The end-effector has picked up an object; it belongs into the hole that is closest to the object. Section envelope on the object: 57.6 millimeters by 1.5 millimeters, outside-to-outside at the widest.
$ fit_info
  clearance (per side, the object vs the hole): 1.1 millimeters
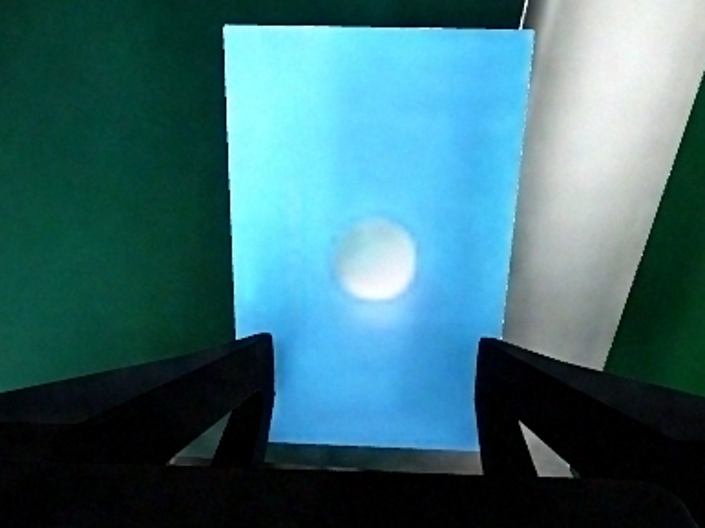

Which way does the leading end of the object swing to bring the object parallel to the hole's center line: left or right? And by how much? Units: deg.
1° right

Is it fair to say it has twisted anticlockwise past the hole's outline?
Yes

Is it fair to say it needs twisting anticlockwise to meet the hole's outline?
No

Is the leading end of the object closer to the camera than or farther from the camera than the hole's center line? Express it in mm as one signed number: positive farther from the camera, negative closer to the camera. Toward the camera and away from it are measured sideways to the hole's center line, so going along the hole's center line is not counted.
-5.1

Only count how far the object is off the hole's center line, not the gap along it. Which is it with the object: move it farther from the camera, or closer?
Move it farther from the camera, 5.1 mm.
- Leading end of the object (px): (363, 445)
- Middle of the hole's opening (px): (289, 467)
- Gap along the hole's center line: 8.7 mm
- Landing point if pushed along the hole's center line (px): (362, 478)
